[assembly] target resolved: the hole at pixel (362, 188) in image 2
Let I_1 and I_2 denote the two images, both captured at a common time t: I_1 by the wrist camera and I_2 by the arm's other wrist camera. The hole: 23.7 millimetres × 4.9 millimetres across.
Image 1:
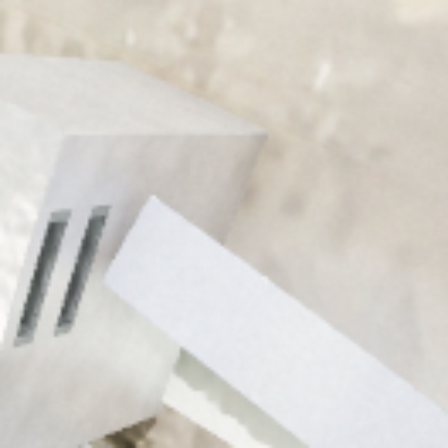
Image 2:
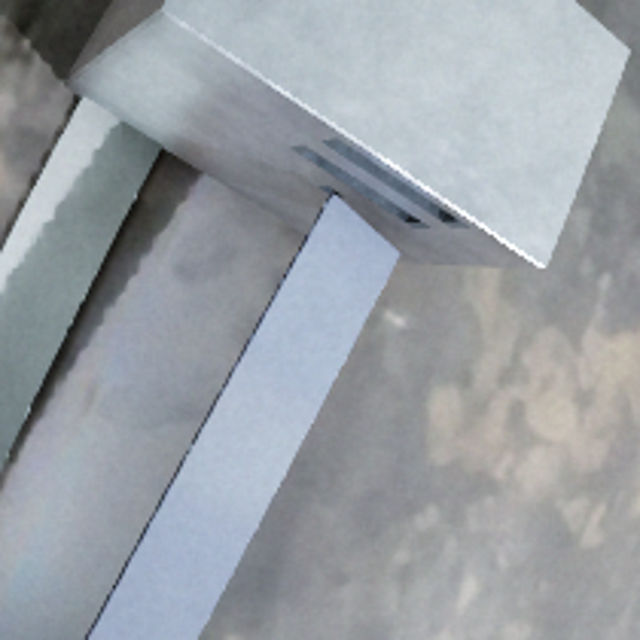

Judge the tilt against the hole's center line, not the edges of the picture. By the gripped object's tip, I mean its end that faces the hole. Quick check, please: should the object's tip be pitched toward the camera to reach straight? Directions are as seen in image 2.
Yes
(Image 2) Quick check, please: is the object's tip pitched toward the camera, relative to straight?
No
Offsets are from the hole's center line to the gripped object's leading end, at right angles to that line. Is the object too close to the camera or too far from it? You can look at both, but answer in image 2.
Too far
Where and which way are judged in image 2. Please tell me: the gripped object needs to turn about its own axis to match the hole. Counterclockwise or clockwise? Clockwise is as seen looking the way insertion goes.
Counterclockwise
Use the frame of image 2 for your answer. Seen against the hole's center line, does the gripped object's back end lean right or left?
Left
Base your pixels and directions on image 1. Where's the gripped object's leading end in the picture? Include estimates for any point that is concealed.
(127, 239)
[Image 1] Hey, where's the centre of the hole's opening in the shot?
(80, 271)
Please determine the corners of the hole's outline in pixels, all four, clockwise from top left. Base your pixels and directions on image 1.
(90, 217), (107, 215), (72, 323), (56, 327)
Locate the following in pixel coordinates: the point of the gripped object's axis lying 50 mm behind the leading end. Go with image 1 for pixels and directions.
(317, 385)
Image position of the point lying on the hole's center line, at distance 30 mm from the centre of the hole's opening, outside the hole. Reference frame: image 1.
(198, 344)
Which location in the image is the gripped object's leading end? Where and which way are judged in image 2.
(366, 224)
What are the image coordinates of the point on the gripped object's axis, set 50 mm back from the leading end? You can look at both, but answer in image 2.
(232, 473)
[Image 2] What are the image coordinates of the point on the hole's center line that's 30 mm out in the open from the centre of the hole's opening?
(286, 348)
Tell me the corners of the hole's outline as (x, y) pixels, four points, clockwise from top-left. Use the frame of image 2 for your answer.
(300, 154), (313, 151), (421, 222), (406, 222)
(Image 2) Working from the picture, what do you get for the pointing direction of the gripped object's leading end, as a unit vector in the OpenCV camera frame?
[0.44, -0.82, 0.35]
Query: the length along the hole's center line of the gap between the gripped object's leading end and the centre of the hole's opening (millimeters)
2.7 mm
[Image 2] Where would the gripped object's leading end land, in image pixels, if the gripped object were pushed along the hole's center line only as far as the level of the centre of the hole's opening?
(372, 211)
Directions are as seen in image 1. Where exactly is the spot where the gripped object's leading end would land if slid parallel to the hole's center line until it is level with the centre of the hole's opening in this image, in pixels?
(117, 233)
